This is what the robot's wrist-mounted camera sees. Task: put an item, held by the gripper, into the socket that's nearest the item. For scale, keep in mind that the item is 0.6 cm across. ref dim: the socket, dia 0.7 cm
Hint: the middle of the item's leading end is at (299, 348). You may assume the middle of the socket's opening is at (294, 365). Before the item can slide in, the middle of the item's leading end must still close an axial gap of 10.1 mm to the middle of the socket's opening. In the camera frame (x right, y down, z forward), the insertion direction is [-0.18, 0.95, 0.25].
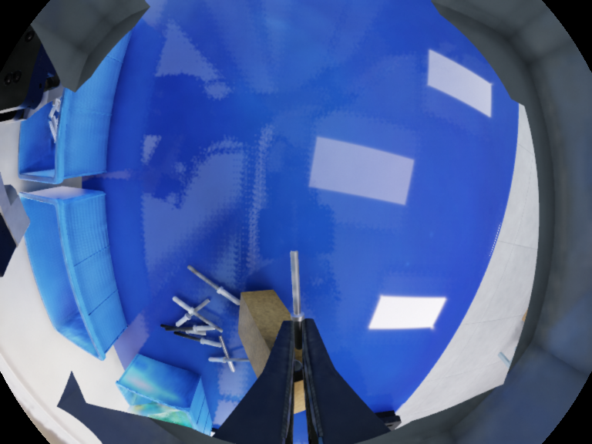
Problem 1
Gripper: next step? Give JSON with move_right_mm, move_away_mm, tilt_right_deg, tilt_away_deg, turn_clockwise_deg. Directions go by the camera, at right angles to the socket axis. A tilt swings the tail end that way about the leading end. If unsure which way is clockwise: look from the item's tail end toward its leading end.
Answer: {"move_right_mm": 0.0, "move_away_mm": -2.9, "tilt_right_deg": 14, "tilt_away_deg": -5, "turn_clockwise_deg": 0}
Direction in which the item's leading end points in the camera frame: [0.05, 0.99, 0.12]
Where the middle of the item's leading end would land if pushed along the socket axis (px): (295, 361)
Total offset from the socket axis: 0.3 cm
